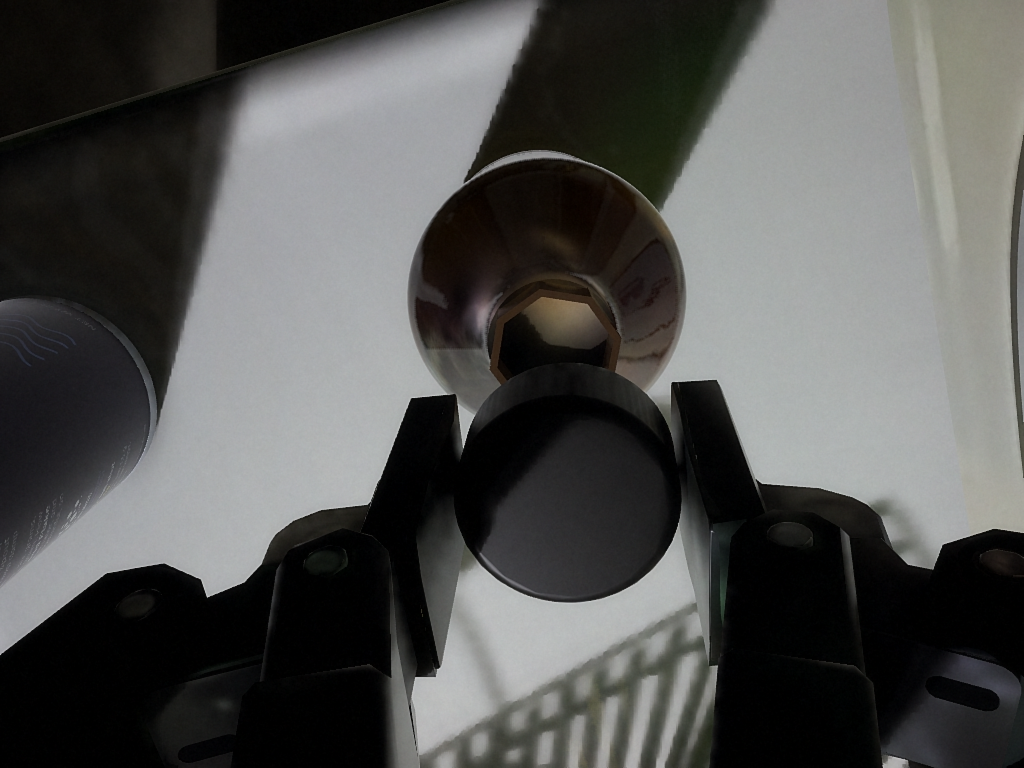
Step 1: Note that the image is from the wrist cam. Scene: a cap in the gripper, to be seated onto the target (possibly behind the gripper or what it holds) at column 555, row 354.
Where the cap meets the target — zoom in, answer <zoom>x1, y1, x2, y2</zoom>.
<zoom>320, 190, 810, 680</zoom>
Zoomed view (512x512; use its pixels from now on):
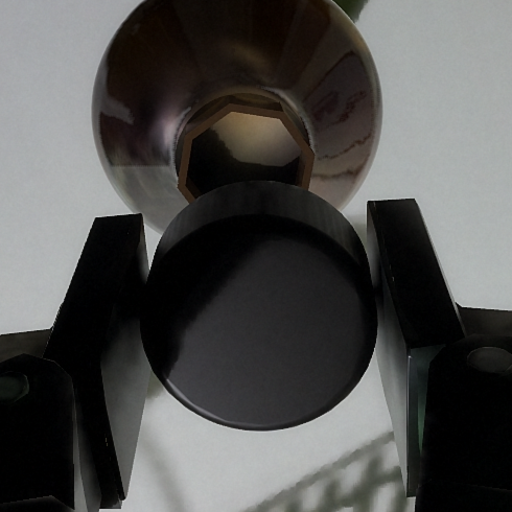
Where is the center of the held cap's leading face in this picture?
x=259, y=284
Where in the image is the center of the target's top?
x=245, y=171
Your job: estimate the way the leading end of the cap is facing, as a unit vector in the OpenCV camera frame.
[0.08, -0.31, 0.95]
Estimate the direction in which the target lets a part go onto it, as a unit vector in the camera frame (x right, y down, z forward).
[0.01, -0.26, 0.96]
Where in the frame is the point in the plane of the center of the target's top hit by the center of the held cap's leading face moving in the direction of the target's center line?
x=248, y=206
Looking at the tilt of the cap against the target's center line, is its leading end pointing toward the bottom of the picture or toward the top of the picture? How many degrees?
3 degrees up
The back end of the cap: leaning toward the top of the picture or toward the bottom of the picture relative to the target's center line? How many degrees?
3 degrees down
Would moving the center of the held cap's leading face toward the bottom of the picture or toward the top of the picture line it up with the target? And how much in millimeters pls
6.5 mm up
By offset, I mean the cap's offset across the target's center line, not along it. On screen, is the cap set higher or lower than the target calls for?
lower
